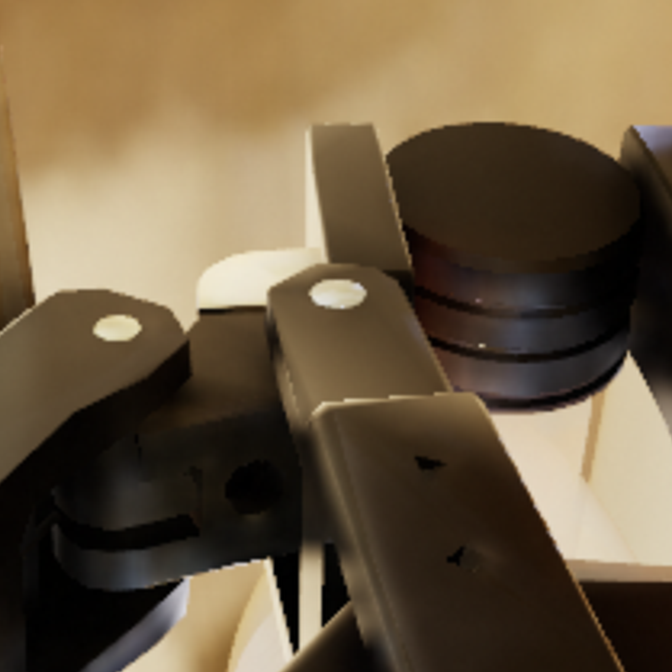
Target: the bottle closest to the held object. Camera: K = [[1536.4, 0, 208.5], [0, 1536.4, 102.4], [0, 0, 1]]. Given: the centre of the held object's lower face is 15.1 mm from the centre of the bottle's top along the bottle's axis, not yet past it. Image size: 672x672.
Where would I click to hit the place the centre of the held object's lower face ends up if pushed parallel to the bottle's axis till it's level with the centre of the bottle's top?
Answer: [482, 419]
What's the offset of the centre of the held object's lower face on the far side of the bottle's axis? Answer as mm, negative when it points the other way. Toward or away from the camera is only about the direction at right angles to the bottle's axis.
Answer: -5.0
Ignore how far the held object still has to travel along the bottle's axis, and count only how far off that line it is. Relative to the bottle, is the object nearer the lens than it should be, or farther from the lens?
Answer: Nearer
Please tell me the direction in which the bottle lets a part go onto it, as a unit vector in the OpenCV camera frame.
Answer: [0.03, 0.80, 0.60]
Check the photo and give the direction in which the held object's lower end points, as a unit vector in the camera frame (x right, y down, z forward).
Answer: [0.00, 0.88, 0.48]
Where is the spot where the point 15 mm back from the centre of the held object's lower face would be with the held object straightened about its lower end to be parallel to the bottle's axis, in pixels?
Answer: [503, 228]
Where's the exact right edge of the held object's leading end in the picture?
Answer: [628, 346]
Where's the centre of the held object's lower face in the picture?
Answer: [492, 328]
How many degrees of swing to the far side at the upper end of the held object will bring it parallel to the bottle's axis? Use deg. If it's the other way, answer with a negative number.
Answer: -8.0
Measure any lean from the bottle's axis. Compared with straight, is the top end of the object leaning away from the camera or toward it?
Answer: Away
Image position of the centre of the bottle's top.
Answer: [485, 388]
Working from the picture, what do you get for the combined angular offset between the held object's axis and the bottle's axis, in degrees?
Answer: 8.1°
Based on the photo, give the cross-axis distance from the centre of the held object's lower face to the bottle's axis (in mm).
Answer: 5.0 mm
